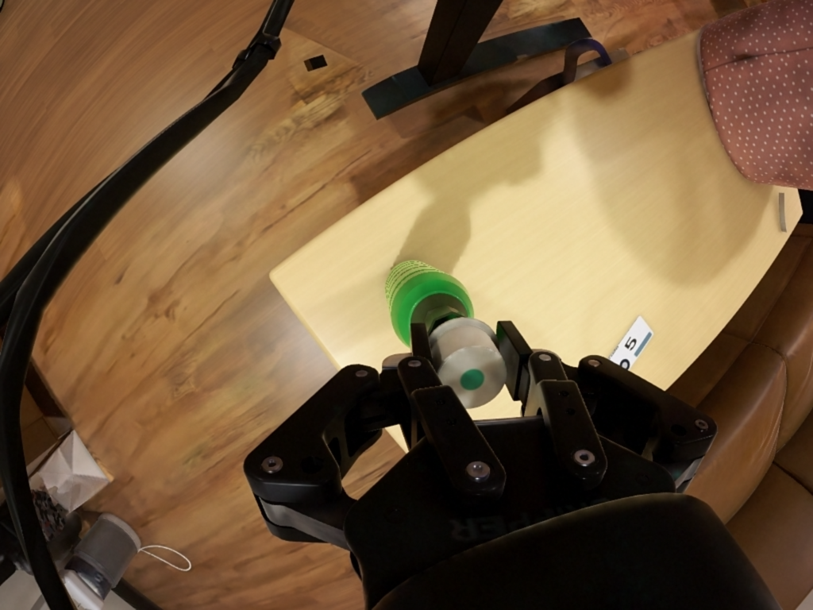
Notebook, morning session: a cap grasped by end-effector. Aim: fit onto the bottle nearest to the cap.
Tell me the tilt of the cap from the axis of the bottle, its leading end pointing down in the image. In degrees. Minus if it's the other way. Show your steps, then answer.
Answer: Leading end at (461, 353)
20 mm back along its center line: (470, 375)
If it were straight, that would be at (473, 368)
The difference has a component of 7.4 px down in the image
At about 2.27 px/mm, that's 7.4 / 2.27 = 3.3 mm
Its tail end leans asin(3.3 / 20) = 9° that way, so its leading end points up in the image
Answer: -9

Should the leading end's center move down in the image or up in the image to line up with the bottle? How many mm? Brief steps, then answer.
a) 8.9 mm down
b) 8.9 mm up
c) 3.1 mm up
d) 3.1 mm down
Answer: Leading end at (461, 353), bottle at (450, 336)
Gap along the axis ≈ 39.6 mm
Pushed straight on, it lands at (444, 331)
Its miss has a component of 5.3 px up in the image
Scale that way ≈ 1.7 px/mm
Offset = 5.3 / 1.7 = 3.1 mm
Answer: d

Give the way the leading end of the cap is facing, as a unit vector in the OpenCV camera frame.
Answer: [-0.06, -0.34, 0.94]

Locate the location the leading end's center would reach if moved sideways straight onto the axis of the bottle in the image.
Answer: (469, 359)
